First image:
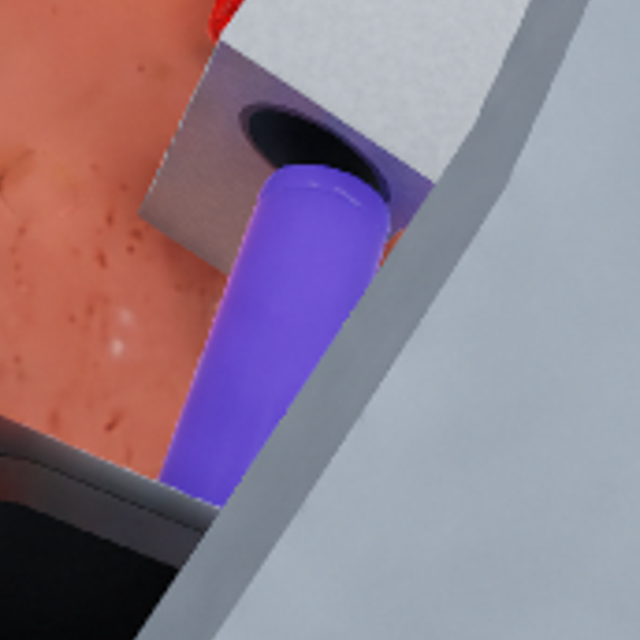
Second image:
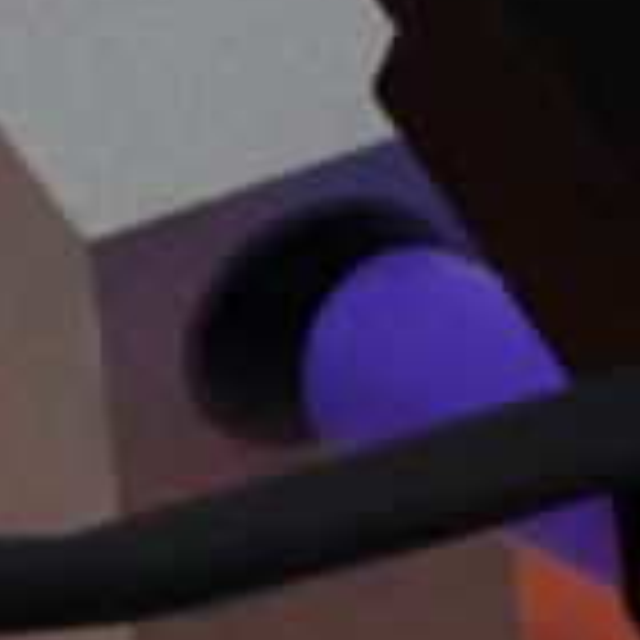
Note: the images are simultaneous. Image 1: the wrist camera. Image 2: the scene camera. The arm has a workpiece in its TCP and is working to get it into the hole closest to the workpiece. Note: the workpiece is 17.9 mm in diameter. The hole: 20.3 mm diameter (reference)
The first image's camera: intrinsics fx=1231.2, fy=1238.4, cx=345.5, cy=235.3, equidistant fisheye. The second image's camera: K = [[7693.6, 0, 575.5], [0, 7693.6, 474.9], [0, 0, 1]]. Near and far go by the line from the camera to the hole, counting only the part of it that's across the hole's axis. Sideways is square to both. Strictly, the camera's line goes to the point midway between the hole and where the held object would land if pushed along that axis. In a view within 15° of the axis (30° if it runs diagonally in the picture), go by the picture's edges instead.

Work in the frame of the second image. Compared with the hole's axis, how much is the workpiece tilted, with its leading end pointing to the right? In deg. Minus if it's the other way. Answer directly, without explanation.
-16

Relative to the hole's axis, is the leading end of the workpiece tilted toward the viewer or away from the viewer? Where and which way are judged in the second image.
Away

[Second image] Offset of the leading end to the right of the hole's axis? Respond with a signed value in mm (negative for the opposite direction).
2.9

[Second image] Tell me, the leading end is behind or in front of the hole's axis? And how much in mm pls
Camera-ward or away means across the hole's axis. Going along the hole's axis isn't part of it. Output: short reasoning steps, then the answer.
The second image: leading end at (392, 355), hole at (318, 323)
The first image: leading end at (327, 202), hole at (313, 159)
Let g be the gap along the axis, d the offset away from the second image's camera, and s the offset to the right in the second image
s ≈ 2.9 mm
In the second image it looks 5.5 mm out along the axis: 0.69 g + 0.73 d = 5.5
In the first image it looks 3.8 mm out along the axis: 0.92 g + 0.36 d - 0.15 s = 3.8
Solving: g = 2.6 mm, d = 5.1 mm
Answer: Behind, 5.1 mm
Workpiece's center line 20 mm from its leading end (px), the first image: (286, 328)
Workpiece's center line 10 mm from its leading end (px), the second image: (465, 390)
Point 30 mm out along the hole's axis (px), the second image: (491, 539)
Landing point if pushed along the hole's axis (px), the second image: (377, 337)
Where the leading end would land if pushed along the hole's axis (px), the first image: (337, 186)

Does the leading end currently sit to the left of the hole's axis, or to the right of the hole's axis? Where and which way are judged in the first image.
Right

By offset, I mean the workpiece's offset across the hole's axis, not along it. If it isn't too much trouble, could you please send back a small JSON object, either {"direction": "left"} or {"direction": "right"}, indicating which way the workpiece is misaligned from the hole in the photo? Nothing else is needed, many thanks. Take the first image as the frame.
{"direction": "right"}
